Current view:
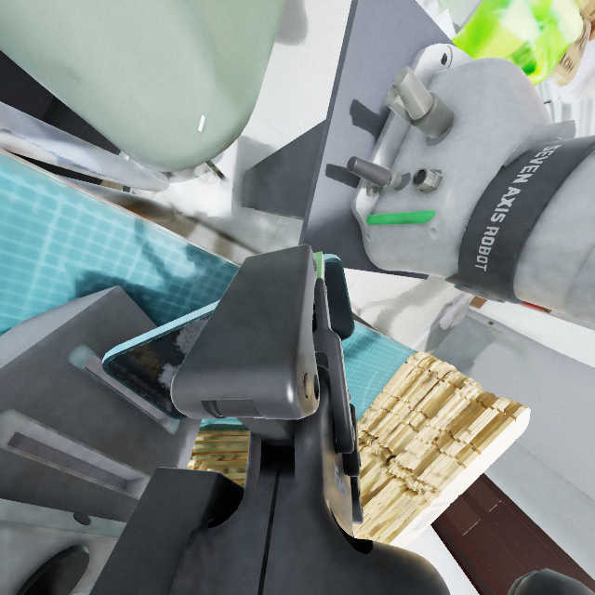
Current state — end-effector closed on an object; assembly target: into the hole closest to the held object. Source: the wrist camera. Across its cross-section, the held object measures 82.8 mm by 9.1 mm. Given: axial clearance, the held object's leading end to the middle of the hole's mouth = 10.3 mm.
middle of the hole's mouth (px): (135, 396)
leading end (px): (142, 393)
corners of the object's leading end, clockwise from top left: (104, 359), (175, 410), (173, 421), (97, 369)
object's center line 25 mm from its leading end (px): (176, 377)
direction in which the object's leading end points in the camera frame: [-0.90, 0.42, -0.10]
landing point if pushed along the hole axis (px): (130, 396)
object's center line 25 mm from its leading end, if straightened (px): (174, 384)
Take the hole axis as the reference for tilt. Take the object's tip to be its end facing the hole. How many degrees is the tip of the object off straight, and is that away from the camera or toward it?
9.2°, toward the camera
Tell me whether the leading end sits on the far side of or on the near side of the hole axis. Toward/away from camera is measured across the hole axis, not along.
near side
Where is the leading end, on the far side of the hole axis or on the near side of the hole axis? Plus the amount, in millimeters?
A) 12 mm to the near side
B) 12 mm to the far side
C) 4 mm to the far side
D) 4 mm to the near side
D
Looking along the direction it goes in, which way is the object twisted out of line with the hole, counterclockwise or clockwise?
It's twisted 1.9° counterclockwise out of line.
